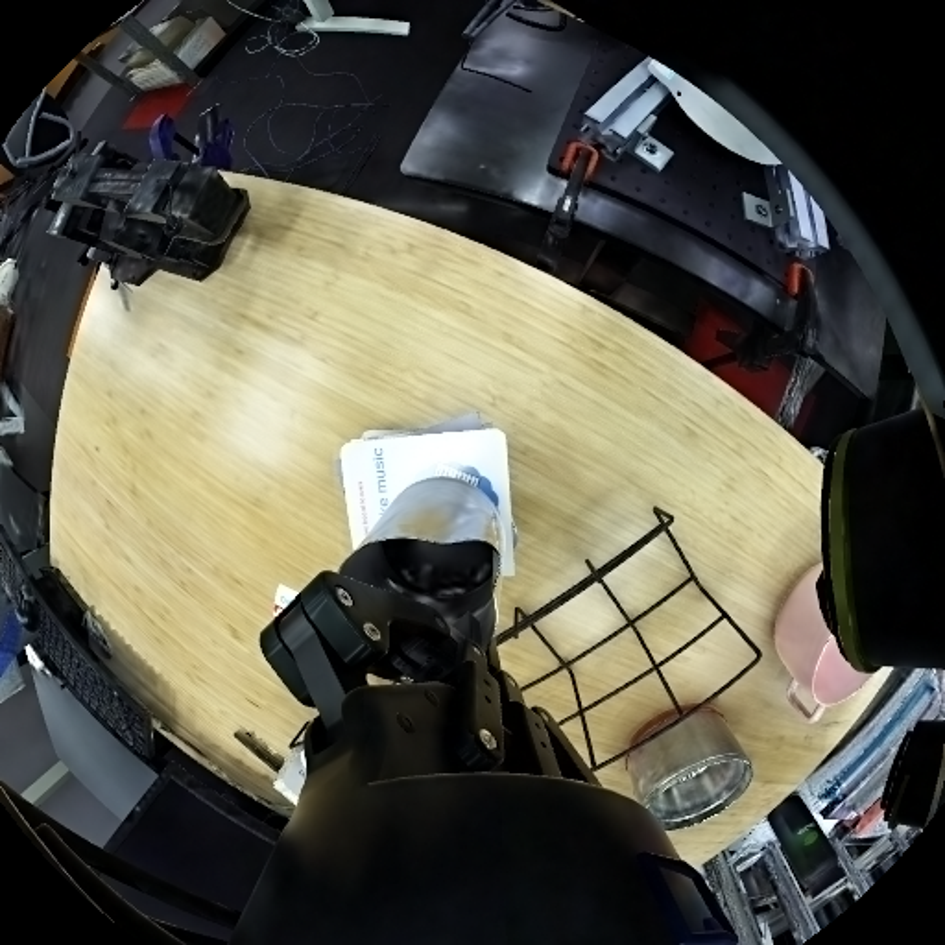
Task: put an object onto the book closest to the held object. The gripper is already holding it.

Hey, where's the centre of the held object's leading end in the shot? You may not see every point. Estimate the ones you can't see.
(441, 539)

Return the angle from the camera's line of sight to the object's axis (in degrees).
21°

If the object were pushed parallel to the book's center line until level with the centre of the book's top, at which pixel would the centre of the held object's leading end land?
(442, 537)

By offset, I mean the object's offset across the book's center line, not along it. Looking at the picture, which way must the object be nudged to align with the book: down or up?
Up

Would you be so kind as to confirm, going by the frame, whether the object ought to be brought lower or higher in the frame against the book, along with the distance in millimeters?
Higher, 16.3 mm

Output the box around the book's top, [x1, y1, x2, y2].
[338, 427, 515, 581]

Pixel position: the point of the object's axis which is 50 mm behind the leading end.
(426, 573)

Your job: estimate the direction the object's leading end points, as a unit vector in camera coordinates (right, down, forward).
[0.07, -0.17, 0.98]

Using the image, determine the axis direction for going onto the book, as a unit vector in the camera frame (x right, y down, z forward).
[0.08, -0.14, 0.99]
